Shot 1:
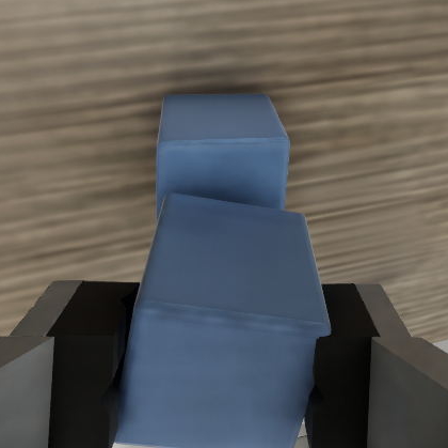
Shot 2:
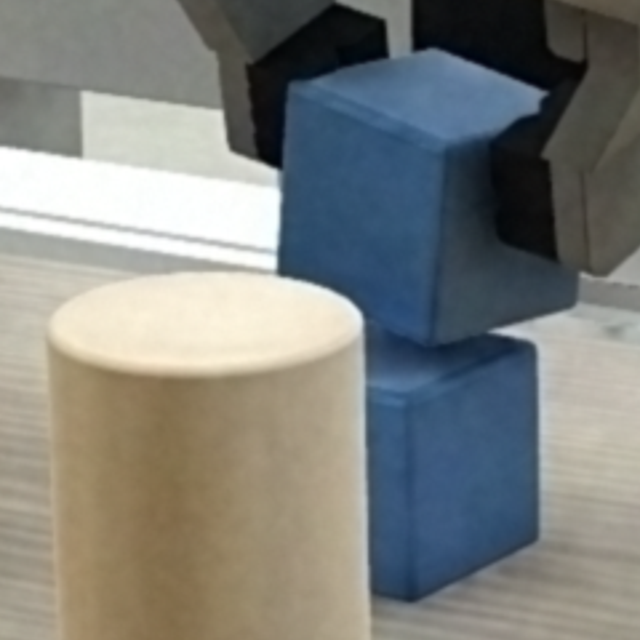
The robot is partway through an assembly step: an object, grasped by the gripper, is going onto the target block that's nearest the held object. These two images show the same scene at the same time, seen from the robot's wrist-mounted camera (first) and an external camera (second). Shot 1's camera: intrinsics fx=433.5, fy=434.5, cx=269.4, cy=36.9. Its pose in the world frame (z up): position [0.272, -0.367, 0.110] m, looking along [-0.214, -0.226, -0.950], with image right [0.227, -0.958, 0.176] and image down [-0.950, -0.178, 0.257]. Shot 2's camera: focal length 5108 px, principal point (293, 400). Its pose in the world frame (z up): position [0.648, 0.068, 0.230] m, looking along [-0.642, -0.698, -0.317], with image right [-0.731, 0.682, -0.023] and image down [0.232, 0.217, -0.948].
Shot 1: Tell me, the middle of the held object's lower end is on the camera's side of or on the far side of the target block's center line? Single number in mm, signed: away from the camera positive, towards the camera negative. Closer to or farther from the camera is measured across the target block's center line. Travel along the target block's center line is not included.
9

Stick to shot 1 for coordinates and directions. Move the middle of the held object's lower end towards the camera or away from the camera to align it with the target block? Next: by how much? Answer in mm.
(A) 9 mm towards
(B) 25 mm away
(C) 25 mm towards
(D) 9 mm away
A

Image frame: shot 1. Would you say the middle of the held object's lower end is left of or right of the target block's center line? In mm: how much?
Left, 1 mm

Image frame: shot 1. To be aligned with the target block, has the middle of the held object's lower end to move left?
No

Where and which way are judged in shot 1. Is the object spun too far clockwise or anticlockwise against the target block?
clockwise

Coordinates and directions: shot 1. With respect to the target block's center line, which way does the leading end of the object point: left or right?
Right

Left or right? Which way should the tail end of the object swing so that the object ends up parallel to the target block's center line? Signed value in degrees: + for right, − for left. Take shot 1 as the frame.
7.2

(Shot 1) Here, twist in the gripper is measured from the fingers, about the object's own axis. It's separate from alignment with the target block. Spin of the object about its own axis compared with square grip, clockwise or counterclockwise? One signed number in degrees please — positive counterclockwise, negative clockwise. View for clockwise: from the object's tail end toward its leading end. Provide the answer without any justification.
-8.6
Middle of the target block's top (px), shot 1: (223, 203)
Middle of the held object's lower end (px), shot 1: (224, 255)
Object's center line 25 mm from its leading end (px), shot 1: (216, 376)
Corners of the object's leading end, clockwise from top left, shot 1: (164, 188), (306, 210), (277, 315), (145, 298)
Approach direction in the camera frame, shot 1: [-0.18, -0.26, 0.95]
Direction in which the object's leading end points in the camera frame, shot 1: [-0.05, -0.27, 0.96]
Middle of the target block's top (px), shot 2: (385, 348)
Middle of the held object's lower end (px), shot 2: (425, 295)
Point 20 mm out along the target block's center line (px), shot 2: (382, 199)
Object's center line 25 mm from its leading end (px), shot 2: (444, 113)
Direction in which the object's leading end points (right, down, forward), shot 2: [-0.09, 0.92, 0.37]
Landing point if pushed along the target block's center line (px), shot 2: (426, 330)
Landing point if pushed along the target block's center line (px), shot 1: (222, 240)
